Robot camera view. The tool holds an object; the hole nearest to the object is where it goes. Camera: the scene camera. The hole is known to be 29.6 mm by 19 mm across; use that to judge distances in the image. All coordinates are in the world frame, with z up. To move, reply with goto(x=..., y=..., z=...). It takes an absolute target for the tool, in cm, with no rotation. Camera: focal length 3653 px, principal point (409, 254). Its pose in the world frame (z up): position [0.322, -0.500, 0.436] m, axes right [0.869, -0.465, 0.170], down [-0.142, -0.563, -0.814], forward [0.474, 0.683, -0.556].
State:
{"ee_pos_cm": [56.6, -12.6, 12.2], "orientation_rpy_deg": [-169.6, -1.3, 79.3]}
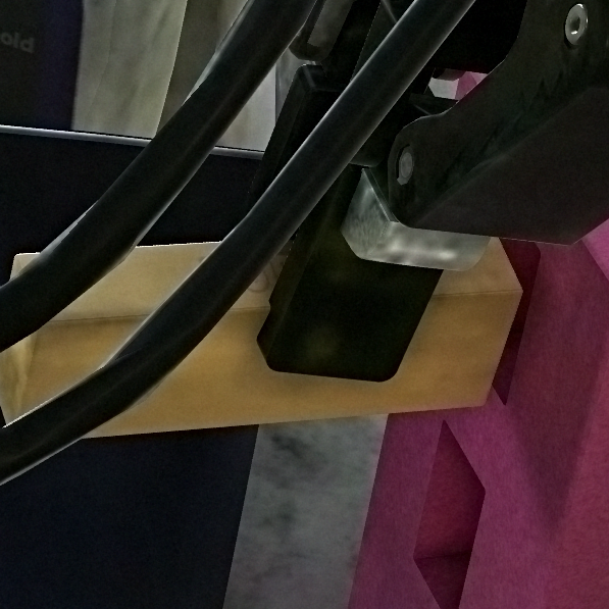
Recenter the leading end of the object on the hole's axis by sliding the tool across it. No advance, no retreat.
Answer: goto(x=56.7, y=-11.8, z=12.0)
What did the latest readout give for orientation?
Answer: [-169.6, -1.3, 79.3]
